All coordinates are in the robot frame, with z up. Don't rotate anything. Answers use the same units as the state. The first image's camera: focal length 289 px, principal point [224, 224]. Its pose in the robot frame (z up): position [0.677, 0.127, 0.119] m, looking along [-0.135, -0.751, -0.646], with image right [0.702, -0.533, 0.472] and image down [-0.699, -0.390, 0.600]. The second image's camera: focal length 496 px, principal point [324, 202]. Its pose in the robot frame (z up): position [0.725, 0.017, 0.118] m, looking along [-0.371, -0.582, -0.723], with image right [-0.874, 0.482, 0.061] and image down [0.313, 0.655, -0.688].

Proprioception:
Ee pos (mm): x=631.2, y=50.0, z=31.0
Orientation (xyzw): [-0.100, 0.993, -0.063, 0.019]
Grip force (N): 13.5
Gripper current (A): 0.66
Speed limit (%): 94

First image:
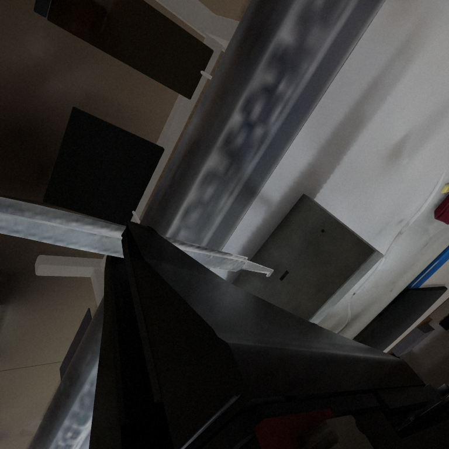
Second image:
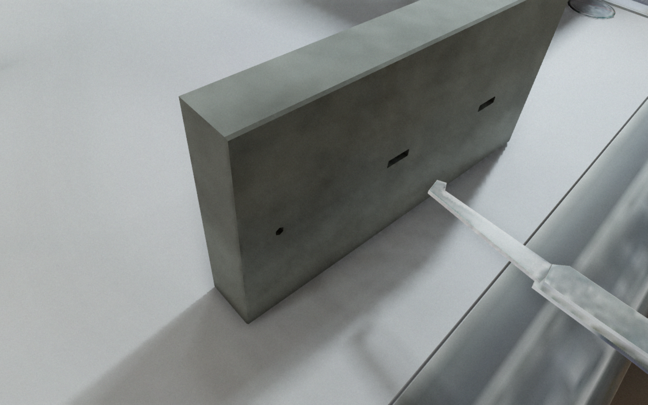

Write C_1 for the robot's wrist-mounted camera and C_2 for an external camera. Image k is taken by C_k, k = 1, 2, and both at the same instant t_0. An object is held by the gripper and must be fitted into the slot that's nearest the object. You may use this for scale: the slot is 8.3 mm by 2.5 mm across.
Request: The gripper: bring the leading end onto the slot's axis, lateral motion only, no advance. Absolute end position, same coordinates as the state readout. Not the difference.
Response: x=632.9, y=50.4, z=33.6
